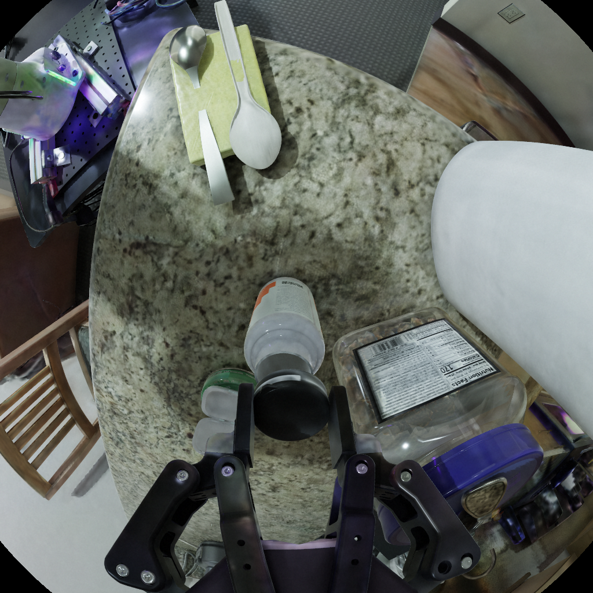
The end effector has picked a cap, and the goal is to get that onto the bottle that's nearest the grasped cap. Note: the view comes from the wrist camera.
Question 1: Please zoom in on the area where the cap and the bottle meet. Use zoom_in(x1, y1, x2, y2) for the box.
zoom_in(200, 310, 340, 450)
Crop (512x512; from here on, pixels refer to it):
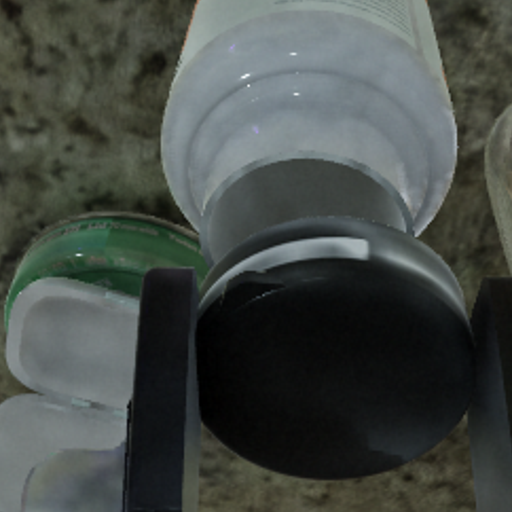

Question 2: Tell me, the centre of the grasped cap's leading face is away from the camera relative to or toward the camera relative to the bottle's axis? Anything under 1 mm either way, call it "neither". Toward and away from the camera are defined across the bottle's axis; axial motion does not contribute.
away

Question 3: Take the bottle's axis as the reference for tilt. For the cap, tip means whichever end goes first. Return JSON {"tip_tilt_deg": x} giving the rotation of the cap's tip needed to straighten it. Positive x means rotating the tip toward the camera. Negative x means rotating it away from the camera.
{"tip_tilt_deg": 3.5}

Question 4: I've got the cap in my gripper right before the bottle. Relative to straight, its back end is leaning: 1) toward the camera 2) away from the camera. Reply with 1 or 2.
1
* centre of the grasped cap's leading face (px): x=330, y=326
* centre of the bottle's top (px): x=306, y=241
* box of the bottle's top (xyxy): [199, 150, 414, 319]
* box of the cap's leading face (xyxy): [194, 214, 465, 419]
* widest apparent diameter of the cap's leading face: 272 px
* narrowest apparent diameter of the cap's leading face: 205 px
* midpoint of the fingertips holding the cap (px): x=331, y=311
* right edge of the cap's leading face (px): x=465, y=323
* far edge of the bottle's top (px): x=307, y=320
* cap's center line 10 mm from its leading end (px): x=331, y=370
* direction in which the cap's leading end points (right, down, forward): [-0.04, -0.30, 0.95]
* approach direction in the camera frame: [-0.03, -0.35, 0.93]
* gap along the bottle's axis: 6.9 mm
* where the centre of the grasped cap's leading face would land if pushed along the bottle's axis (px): x=329, y=296
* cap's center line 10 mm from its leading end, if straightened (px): x=330, y=373
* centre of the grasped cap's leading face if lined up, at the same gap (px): x=306, y=270
